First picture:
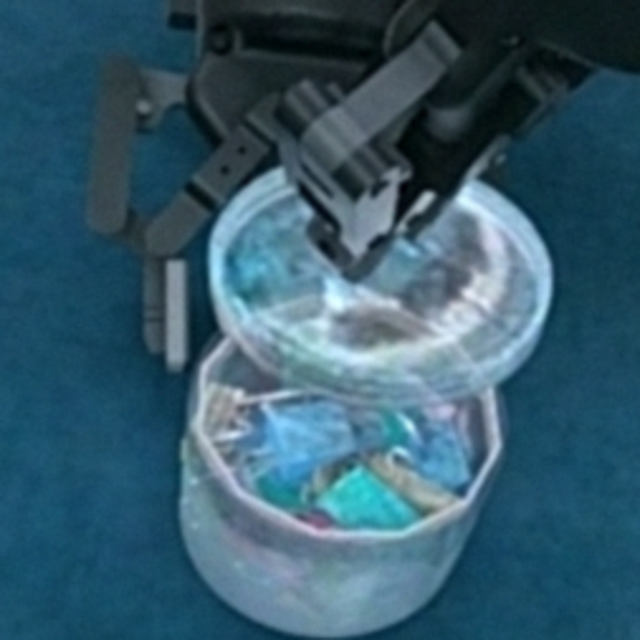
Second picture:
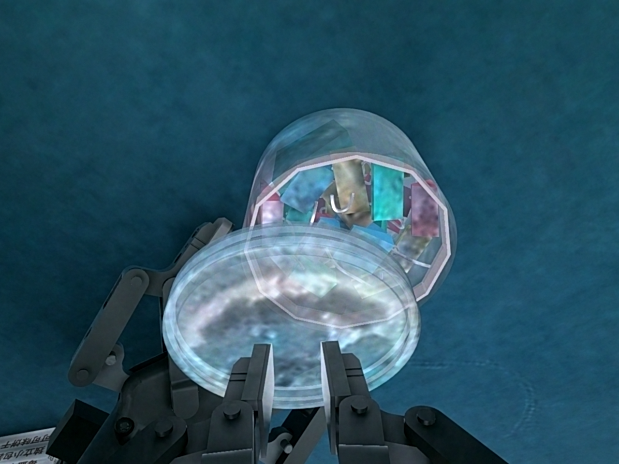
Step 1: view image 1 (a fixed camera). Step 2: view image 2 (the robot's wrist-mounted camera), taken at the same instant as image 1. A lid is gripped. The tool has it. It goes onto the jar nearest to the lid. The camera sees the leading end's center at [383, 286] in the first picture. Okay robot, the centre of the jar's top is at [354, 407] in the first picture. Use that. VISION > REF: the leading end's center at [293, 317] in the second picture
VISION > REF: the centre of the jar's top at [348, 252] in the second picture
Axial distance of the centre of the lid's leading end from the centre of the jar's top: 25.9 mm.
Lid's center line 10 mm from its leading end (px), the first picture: [386, 262]
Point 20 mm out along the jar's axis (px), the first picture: [365, 368]
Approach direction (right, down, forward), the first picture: [-0.32, 0.60, 0.73]
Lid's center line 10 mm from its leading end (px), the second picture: [293, 337]
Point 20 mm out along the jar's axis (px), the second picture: [352, 280]
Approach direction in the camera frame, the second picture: [-0.01, -0.53, 0.85]
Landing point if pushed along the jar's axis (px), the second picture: [294, 279]
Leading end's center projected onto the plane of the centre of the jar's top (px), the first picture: [370, 338]
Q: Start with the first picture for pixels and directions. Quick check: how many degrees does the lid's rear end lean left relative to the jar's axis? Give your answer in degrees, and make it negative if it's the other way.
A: 6
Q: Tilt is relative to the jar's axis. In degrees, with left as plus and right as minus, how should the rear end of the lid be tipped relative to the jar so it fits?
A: -6°
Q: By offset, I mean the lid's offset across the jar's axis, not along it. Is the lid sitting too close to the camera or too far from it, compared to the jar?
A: Too far
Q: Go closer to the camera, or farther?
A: Closer.
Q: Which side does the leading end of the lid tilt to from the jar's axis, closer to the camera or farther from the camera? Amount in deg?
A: Closer, 2°
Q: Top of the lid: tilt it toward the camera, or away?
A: Toward
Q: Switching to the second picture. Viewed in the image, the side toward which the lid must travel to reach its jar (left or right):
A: Right
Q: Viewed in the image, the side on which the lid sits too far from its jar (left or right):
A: Left
